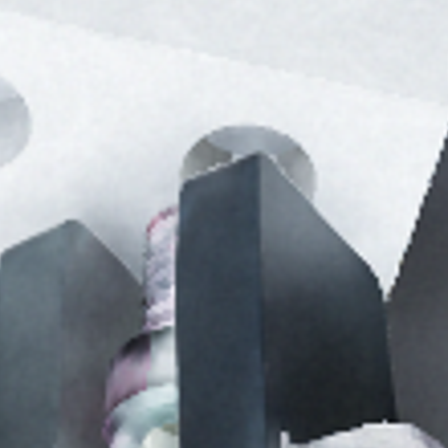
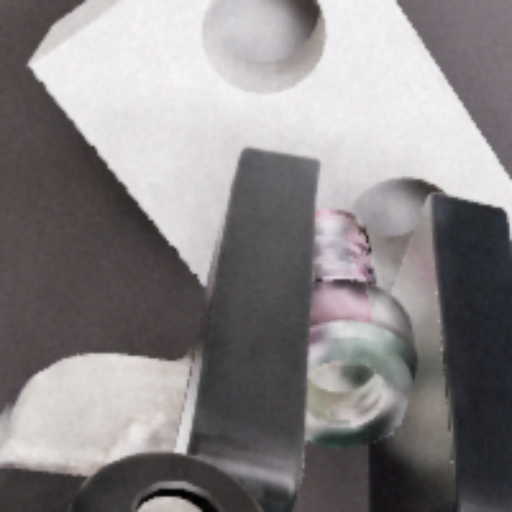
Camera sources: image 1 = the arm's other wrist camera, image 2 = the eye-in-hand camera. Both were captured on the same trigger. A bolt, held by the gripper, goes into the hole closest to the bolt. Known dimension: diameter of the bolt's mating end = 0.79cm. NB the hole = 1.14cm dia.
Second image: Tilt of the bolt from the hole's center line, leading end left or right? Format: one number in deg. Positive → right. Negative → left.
2
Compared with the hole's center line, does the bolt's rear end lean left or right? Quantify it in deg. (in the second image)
2 degrees left
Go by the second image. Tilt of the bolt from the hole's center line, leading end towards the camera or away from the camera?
towards
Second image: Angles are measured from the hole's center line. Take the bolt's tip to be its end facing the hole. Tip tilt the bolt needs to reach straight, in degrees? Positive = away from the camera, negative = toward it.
+5°
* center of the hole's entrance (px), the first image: (248, 179)
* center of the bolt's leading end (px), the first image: (192, 237)
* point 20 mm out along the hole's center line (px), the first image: (235, 342)
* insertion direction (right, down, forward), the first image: [0.07, -0.57, 0.82]
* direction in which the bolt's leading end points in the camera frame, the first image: [0.02, -0.63, 0.78]
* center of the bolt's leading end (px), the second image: (329, 243)
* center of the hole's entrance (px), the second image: (402, 230)
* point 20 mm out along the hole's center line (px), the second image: (432, 334)
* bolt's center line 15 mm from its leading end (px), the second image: (338, 332)
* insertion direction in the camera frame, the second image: [0.00, -0.40, 0.91]
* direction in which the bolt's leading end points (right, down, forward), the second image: [0.01, -0.48, 0.88]
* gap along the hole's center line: 1.0 mm
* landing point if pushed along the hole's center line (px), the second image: (328, 239)
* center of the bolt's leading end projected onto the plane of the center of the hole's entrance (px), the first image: (193, 229)
